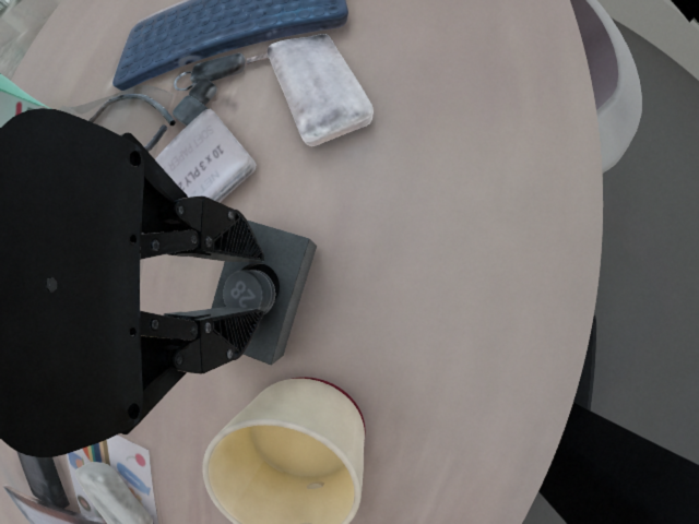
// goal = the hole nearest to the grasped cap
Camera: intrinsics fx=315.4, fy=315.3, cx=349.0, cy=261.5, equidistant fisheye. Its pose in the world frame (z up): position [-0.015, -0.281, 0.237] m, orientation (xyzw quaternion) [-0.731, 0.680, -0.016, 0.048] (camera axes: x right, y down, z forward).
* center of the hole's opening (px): (256,286)
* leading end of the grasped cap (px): (254,293)
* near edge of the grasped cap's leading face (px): (275,293)
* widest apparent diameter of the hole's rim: 48 px
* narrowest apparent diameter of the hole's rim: 45 px
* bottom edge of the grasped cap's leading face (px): (255,316)
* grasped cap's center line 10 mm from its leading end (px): (247,293)
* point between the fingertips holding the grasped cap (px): (247,293)
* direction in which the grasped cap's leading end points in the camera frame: [0.20, 0.06, 0.98]
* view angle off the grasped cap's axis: 29 deg
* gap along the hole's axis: 4 mm
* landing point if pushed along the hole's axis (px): (256,293)
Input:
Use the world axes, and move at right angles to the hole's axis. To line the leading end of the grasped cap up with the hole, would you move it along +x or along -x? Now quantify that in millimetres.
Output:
4 mm +x
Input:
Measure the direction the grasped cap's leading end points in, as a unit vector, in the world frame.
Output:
[0.04, -0.15, -0.99]
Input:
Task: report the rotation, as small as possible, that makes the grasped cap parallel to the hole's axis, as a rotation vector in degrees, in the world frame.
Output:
[9, 2, 0]
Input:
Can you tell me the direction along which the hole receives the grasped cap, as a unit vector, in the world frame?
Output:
[0.00, 0.00, -1.00]
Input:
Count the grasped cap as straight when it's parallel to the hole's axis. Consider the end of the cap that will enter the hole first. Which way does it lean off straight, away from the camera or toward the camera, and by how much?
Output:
Toward the camera, 9°
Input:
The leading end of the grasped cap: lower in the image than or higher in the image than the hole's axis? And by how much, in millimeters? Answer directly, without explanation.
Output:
4 mm lower
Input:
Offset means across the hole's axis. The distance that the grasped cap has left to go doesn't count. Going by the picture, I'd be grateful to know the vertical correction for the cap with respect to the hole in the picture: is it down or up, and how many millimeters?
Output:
Up, 4 mm
